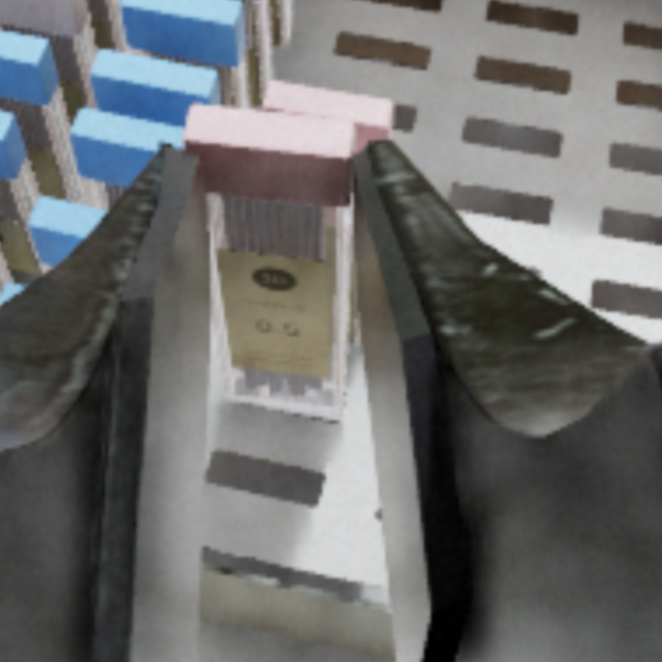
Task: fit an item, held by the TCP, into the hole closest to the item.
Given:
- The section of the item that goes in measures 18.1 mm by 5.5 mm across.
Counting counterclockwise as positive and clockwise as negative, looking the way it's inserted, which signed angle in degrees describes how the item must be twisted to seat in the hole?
-5°
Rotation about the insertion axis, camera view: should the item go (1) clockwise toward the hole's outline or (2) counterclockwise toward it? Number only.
1
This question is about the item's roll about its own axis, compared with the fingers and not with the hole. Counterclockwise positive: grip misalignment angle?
-11°
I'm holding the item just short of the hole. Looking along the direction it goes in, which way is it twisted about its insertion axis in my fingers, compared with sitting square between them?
Clockwise
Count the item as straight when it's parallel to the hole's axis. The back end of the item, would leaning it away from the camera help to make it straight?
Yes
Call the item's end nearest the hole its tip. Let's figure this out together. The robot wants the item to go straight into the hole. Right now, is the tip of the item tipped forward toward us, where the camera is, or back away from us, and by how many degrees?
Back away from us, 2 degrees.
